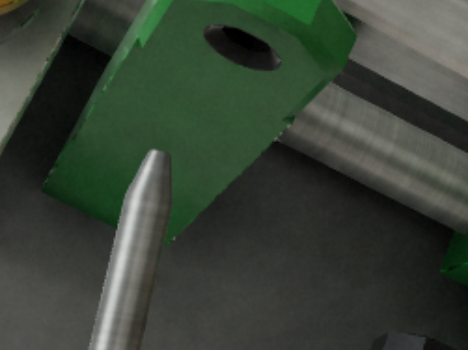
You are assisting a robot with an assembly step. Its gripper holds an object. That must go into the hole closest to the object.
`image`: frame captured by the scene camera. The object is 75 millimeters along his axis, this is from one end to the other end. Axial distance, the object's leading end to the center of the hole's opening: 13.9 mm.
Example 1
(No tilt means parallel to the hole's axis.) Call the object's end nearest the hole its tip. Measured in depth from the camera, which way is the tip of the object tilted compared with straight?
Toward the camera
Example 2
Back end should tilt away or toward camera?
toward
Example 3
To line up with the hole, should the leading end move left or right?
right
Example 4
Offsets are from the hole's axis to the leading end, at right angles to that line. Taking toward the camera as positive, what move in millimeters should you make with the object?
8.9 mm
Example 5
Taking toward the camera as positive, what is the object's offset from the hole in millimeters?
-8.9 mm
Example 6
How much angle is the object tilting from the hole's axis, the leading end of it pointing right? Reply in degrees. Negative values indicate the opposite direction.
-14
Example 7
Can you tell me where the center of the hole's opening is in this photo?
(242,48)
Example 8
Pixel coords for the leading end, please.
(159,153)
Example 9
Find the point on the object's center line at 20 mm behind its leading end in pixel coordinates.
(123,312)
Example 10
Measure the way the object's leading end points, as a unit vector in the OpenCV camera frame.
[0.15, -0.92, 0.37]
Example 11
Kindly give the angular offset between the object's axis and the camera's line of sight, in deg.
78 degrees
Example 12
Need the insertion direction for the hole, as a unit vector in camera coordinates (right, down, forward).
[0.34, -0.80, 0.50]
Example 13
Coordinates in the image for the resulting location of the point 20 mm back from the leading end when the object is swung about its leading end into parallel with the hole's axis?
(86,297)
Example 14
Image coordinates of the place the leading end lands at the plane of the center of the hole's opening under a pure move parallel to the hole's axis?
(206,61)
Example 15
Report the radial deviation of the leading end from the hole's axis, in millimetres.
9.5 mm
